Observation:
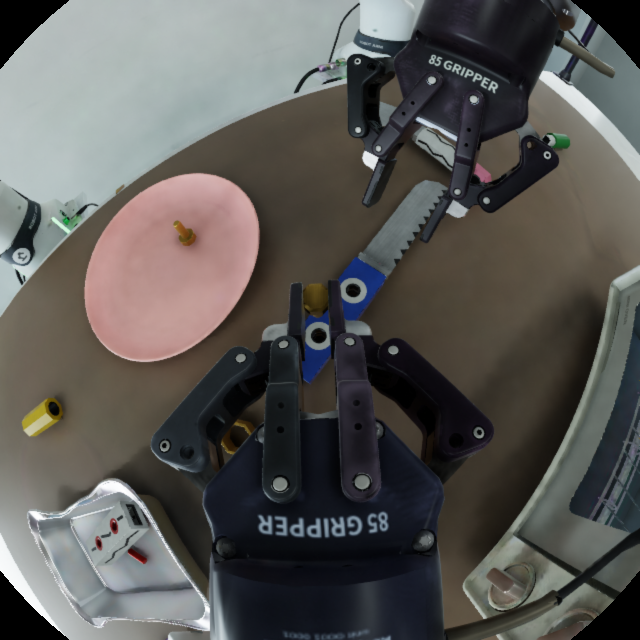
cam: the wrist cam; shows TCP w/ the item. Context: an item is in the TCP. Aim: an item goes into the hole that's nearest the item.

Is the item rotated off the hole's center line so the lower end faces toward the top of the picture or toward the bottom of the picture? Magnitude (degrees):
Up, 1 degree

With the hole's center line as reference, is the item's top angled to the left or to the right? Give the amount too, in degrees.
0 degrees

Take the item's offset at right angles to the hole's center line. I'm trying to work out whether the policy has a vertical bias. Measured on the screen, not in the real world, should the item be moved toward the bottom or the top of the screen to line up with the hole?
Bottom

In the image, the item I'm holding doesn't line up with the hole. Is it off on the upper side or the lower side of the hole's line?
upper

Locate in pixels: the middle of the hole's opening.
(318, 335)

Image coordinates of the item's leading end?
(318, 312)

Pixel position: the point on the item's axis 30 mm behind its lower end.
(315, 297)

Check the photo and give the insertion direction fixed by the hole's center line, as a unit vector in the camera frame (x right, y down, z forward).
[0.03, 0.26, 0.96]

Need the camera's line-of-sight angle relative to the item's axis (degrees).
16 degrees

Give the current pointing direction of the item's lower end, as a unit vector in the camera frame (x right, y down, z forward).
[0.04, 0.25, 0.97]

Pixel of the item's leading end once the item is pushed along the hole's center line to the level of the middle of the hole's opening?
(319, 323)

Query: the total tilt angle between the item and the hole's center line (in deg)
1 degree
